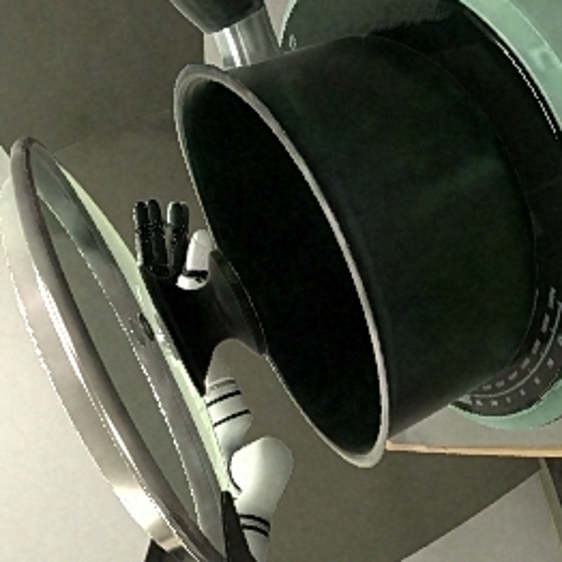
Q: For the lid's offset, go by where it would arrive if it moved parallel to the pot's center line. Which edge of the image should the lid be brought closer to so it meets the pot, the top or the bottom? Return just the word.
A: top
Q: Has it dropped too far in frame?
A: Yes
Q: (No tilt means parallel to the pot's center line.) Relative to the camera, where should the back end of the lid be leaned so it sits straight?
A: Toward the camera
